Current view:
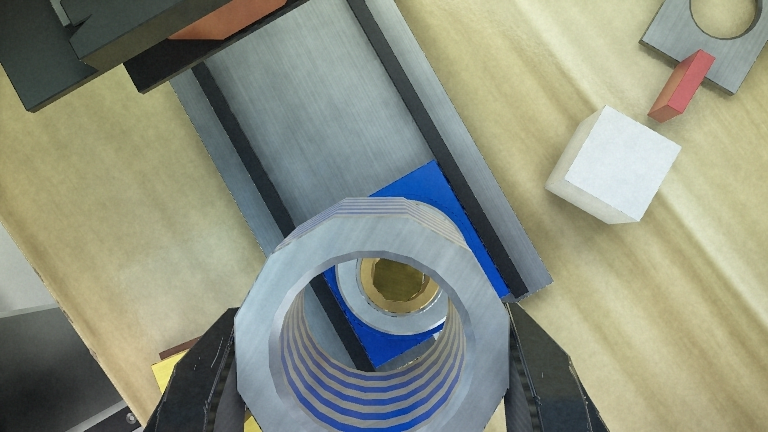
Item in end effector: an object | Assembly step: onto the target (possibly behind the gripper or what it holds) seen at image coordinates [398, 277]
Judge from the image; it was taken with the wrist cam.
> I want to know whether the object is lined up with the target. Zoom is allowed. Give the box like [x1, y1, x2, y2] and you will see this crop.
[290, 112, 610, 432]
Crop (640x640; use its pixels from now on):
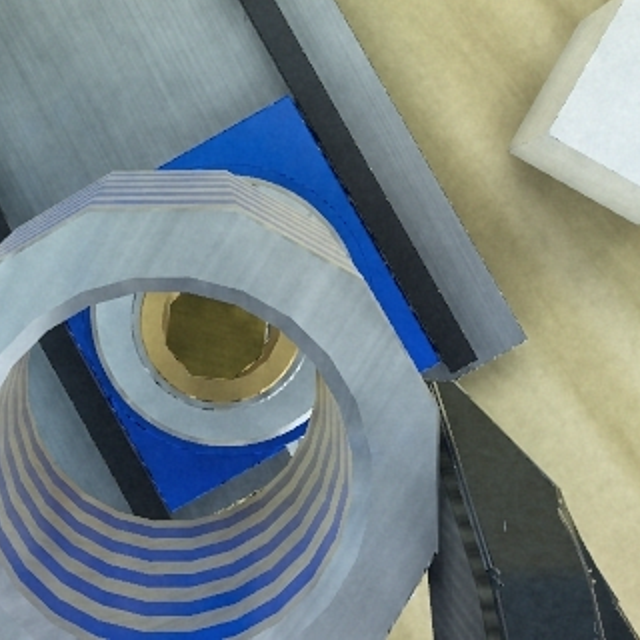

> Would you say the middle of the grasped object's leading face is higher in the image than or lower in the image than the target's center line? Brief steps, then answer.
Leading end at [171, 377], target at [216, 330]
Gap along the axis ≈ 5.8 mm
Pushed straight on, it lands at [174, 373]
Its miss has a component of 43.7 px toward the bottom of the picture
Scale that way ≈ 8.75 px/mm
Offset = 43.7 / 8.75 = 5.0 mm
Final answer: Lower

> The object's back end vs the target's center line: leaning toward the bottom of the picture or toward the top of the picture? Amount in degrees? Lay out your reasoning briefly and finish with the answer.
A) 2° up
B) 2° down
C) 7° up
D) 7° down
Leading end at [171, 377]
30 mm back along its center line: [166, 442]
If it were straight, that would be at [156, 401]
The difference has a component of 40.7 px toward the bottom of the picture
At about 10.88 px/mm, that's 40.7 / 10.88 = 3.7 mm
Its back end leans asin(3.7 / 30) = 7° that way, so its leading end points toward the top of the picture
Final answer: D
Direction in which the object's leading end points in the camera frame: [0.00, -0.09, 1.00]
